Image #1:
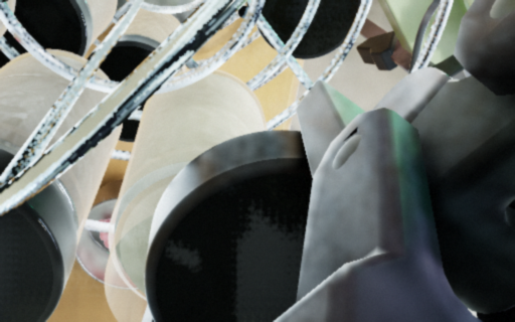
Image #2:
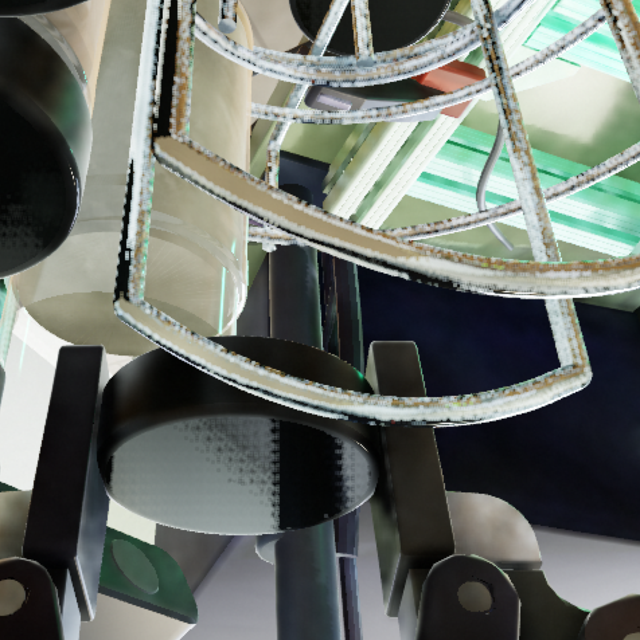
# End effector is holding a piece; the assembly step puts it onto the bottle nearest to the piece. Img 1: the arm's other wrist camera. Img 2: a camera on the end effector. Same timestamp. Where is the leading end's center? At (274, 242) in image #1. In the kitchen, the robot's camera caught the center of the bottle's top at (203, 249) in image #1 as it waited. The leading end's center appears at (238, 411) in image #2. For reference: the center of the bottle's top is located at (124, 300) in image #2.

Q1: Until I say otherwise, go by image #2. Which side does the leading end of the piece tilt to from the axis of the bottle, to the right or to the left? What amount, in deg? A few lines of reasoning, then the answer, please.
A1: Leading end at (238, 411)
10 mm back along its center line: (238, 467)
If it were straight, that would be at (237, 467)
The difference has a component of 0.5 px to the right
At about 6.35 px/mm, that's 0.5 / 6.35 = 0.1 mm
Its tail end leans asin(0.1 / 10) = 1° that way, so its leading end points to the left
Answer: Left, 1°

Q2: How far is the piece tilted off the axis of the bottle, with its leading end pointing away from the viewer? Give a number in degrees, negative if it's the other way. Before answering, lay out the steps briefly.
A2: Leading end at (238, 411)
10 mm back along its center line: (238, 467)
If it were straight, that would be at (237, 467)
The difference has a component of 0.2 px toward the viewer
At about 2.83 px/mm, that's 0.2 / 2.83 = 0.1 mm
Its tail end leans asin(0.1 / 10) = 1° that way, so its leading end points away from the viewer
Answer: 1
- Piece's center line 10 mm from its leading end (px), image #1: (281, 276)
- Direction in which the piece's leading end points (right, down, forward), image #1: [-0.09, -0.42, 0.90]
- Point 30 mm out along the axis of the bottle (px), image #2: (106, 455)
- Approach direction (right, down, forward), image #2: [0.02, -0.79, 0.62]
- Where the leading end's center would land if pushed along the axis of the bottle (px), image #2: (240, 309)
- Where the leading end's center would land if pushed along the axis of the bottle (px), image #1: (263, 188)
